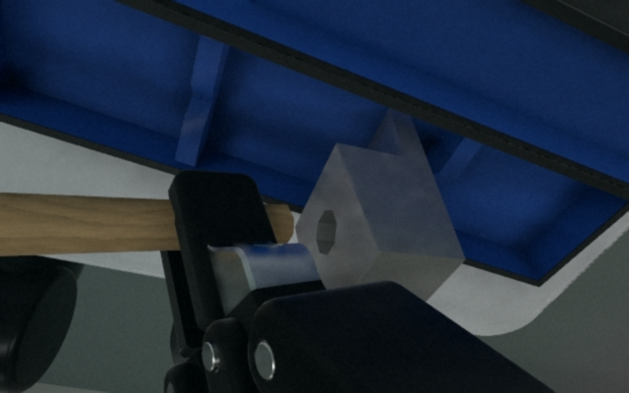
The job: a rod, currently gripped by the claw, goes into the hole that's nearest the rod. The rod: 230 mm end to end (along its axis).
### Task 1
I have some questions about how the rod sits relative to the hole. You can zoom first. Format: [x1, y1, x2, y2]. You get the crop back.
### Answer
[250, 170, 360, 280]
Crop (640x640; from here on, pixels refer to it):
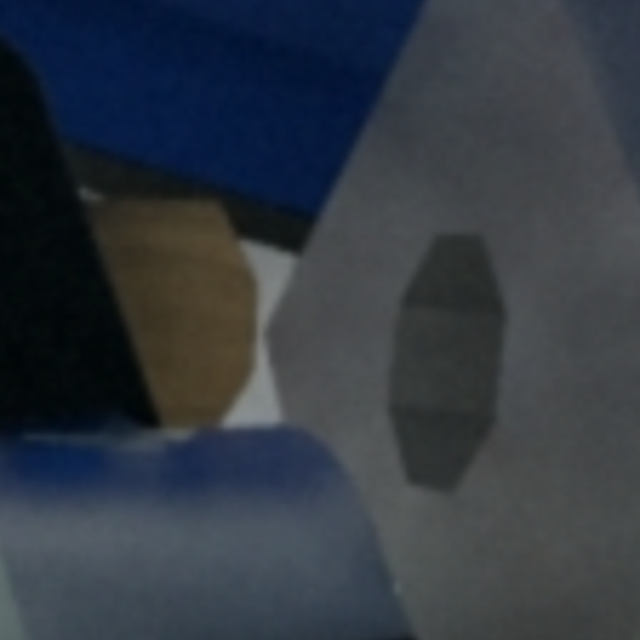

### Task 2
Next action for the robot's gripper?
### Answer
Swing the rod's rear end 5.3° up in the image and 13.9° away from the camera, pivoting on its leading end. Move the rod 0.6 mm down in the image and 3.1 mm towards the camera. Then guide it straight in.
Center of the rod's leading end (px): (198, 320)
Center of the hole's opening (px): (443, 361)
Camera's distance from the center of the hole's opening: 11.7 cm
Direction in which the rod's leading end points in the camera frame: [0.80, 0.05, 0.60]
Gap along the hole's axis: 12.3 mm
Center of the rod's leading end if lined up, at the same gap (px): (217, 335)
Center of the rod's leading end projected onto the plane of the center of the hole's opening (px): (420, 346)
